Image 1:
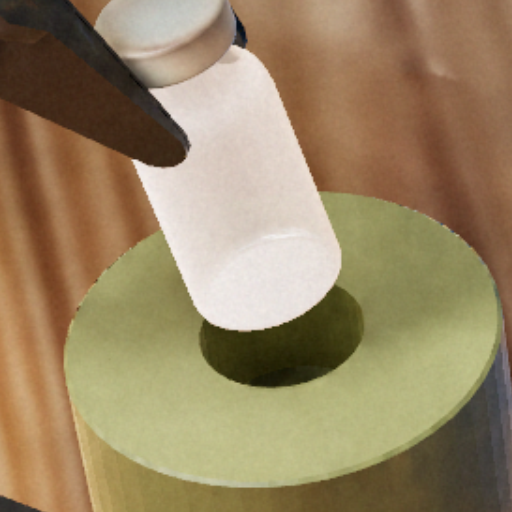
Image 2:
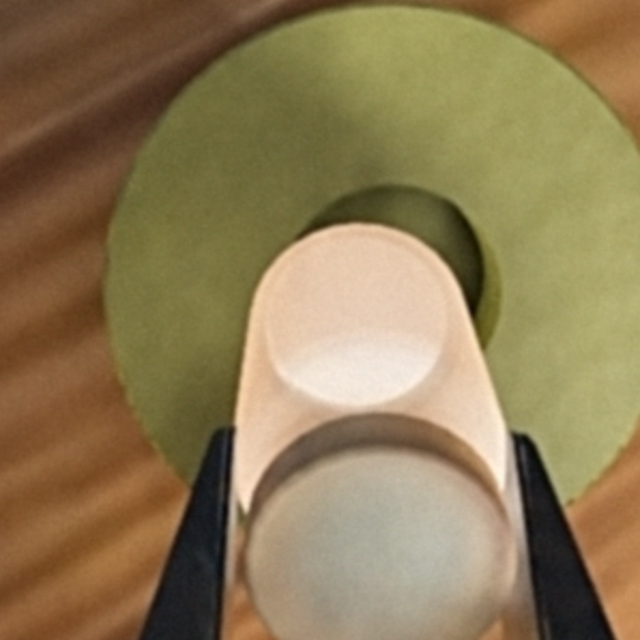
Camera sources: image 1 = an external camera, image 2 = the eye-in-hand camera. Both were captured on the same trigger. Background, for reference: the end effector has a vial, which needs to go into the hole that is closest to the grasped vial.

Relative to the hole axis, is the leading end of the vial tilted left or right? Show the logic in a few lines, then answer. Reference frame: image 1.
Leading end at (270, 283)
50 mm back along its center line: (161, 21)
If it were straight, that would be at (226, 17)
The difference has a component of 64.3 px left
At about 7.07 px/mm, that's 64.3 / 7.07 = 9.1 mm
Its back end leans asin(9.1 / 50) = 10° that way, so its leading end points right
=> Right

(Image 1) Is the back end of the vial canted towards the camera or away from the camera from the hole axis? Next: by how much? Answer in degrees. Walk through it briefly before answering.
If it were straight, the vial would be seen about 50° from end-on
It's seen about 54° from end-on
Its back end leans 54 - 50 = 4° away from the camera, so its leading end points towards the camera
=> 4 degrees away

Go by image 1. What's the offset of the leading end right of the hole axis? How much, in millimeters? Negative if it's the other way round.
-0.5

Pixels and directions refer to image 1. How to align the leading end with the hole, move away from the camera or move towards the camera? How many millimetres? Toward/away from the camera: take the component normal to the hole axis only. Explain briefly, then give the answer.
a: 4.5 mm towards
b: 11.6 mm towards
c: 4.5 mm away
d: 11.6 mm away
Leading end at (270, 283), hole at (281, 331)
Gap along the axis ≈ 5.6 mm
Pushed straight in, it lands at (275, 312)
Its miss has a component of 19.6 px away from the camera
Scale that way ≈ 4.4 px/mm
Offset = 19.6 / 4.4 = 4.5 mm
=> a
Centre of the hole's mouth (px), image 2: (392, 294)
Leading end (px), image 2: (358, 322)
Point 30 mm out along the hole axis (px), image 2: (403, 340)
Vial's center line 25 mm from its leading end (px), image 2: (366, 417)
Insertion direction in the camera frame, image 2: [-0.07, -0.17, 0.98]
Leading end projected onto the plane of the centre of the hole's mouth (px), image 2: (357, 314)

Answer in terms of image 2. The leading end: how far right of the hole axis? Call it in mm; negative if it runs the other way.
-3.9

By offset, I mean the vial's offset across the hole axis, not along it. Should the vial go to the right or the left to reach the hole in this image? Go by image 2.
The right
